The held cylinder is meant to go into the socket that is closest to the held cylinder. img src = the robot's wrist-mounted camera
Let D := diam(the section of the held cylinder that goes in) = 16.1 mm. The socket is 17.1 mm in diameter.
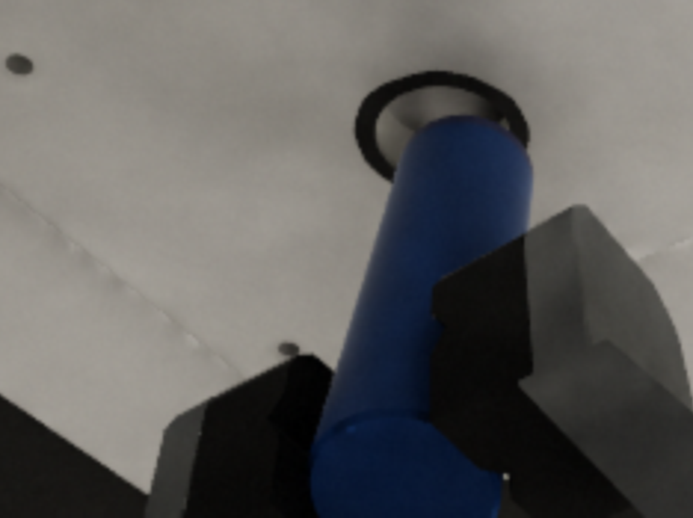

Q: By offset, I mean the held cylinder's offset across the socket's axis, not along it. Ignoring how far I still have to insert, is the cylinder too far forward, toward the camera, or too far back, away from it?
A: It's too far forward.

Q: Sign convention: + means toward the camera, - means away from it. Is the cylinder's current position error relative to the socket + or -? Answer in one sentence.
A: The error is +.

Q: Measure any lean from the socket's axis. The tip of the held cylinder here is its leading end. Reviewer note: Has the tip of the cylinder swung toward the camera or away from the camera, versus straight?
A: The tip has swung 16° away from the camera.
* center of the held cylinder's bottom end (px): (466, 173)
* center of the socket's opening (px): (443, 137)
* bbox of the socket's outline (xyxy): [375, 86, 510, 184]
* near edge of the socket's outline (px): (447, 86)

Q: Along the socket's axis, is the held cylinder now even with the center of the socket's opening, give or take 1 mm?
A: no
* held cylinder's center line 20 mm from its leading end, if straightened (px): (455, 312)
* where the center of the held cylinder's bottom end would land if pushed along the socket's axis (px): (470, 119)
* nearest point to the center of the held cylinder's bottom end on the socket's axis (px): (437, 191)
